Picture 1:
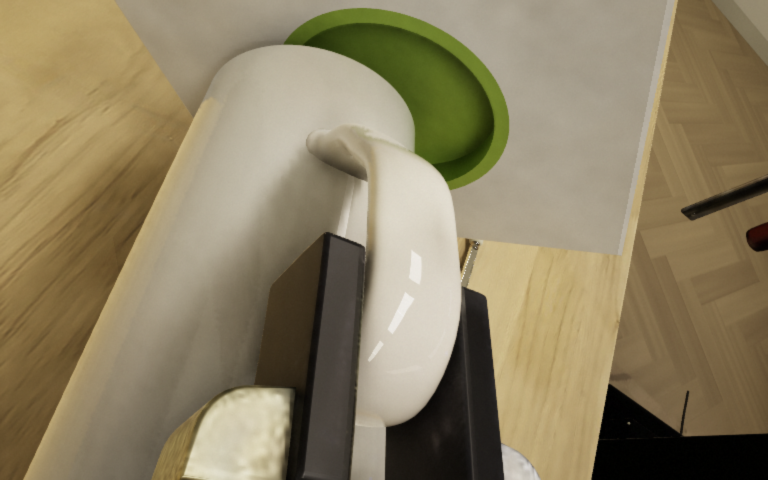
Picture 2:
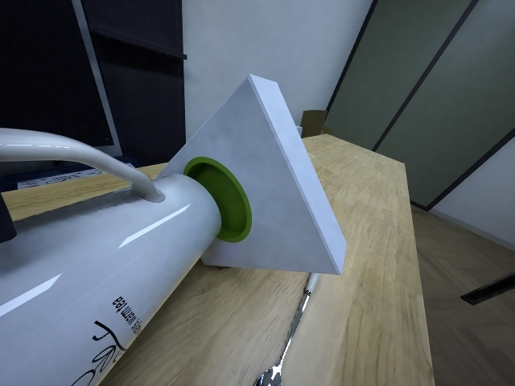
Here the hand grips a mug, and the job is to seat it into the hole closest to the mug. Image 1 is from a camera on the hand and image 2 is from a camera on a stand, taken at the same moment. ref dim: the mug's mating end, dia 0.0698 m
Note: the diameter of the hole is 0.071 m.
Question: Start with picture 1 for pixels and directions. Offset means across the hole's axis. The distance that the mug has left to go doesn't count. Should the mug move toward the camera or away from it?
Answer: toward
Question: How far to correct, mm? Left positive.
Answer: -21.6 mm
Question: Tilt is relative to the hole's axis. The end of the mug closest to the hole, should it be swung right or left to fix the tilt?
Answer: It should be swung right.
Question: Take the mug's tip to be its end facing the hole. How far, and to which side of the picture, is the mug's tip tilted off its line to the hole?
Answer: 10° to the left
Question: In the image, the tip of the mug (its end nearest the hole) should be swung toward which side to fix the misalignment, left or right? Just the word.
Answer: right
